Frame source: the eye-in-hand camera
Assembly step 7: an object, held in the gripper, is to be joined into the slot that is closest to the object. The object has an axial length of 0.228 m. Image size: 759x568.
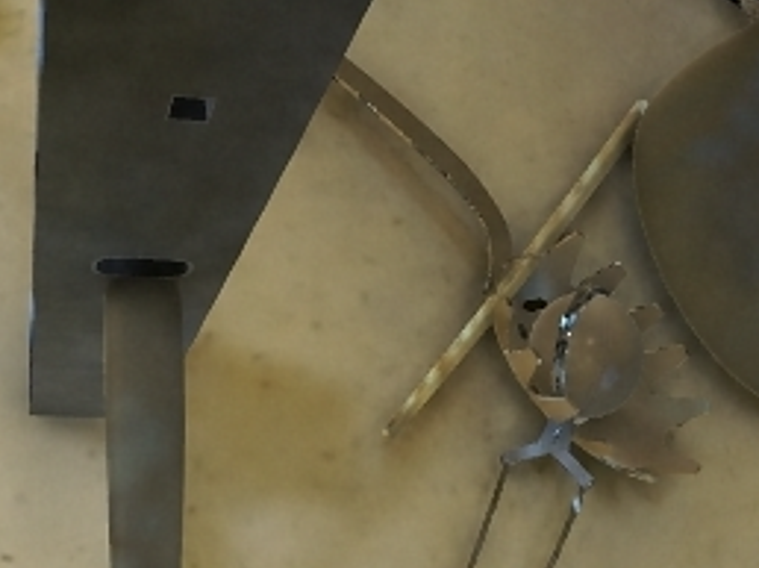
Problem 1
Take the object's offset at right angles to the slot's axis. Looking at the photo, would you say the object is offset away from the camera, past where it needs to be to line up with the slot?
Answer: Yes

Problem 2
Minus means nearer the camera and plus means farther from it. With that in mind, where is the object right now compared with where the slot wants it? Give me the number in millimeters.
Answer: +4 mm

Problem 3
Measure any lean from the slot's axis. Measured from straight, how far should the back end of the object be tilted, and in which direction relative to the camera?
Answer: 9.4°, toward the camera

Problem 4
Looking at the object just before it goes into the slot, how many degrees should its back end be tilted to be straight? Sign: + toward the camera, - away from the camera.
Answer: +9.4°
